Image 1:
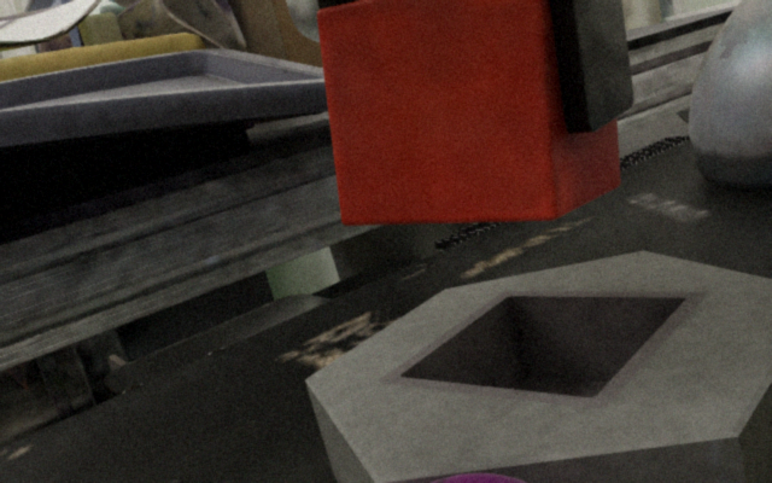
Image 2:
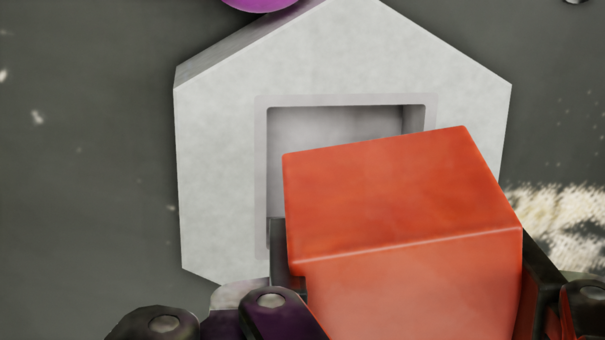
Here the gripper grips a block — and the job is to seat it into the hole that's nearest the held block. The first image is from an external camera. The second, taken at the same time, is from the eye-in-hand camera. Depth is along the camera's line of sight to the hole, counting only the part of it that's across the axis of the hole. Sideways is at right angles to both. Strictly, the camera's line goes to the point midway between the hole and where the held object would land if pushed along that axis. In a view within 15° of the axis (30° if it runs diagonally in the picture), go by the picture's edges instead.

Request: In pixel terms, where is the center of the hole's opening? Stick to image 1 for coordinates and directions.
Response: (542, 337)
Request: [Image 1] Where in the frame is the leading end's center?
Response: (487, 206)
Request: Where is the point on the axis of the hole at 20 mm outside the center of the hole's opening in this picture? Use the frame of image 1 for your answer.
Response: (523, 255)
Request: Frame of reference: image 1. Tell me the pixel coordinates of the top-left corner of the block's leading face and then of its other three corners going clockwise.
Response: (339, 226), (440, 195), (622, 186), (556, 221)
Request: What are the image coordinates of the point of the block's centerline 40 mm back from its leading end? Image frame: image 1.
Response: (470, 17)
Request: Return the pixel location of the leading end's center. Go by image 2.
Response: (380, 212)
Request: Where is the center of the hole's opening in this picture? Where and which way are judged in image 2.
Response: (343, 179)
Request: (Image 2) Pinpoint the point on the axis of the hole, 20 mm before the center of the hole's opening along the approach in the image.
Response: (356, 206)
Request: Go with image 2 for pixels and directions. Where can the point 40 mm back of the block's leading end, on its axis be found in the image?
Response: (409, 315)
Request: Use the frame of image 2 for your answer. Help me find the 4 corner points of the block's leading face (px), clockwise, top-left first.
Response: (280, 152), (465, 122), (469, 265), (307, 290)
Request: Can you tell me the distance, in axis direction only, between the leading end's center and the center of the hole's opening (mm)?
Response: 33.1 mm
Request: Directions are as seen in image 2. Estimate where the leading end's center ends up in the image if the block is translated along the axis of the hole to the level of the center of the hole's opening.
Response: (355, 166)
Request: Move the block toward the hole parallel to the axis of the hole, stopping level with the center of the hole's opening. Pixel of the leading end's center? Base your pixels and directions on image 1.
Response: (520, 344)
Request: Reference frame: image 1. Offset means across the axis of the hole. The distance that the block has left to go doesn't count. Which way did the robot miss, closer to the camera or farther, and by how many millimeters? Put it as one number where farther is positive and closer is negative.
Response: -1.5 mm
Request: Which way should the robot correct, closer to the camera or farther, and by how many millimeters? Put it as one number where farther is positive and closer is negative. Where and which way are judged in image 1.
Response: +1.5 mm
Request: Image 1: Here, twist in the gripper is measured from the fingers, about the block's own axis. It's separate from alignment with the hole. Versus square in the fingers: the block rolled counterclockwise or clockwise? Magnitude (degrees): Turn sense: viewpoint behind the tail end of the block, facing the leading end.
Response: Counterclockwise, 9.2 degrees
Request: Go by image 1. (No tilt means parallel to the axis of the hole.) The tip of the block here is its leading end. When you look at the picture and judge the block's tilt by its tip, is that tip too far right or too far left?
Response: The tip is too far left.
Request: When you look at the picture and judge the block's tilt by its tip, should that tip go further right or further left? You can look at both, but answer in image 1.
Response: The tip should go further right.
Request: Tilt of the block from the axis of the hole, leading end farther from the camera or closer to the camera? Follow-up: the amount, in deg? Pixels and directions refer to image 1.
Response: Closer, 4.5 degrees
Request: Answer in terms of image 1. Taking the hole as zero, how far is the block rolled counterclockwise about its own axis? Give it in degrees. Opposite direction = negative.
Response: 10.6
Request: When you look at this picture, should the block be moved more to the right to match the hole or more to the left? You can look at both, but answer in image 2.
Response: left
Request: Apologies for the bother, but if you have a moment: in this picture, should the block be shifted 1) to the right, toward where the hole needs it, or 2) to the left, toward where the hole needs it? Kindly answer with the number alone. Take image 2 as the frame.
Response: 2
